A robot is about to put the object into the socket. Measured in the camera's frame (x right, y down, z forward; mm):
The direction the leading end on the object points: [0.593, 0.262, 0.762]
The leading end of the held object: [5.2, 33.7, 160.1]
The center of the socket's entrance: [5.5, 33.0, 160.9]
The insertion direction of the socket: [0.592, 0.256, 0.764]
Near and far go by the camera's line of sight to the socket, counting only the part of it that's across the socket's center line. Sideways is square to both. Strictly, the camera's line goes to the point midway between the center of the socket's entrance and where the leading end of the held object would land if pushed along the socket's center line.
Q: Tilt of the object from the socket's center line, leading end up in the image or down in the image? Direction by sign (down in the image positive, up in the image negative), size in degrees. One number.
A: 0.3
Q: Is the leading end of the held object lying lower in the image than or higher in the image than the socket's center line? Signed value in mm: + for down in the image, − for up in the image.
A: 0.9
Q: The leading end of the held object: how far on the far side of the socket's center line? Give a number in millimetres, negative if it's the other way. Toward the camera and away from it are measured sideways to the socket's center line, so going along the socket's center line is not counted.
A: -0.3
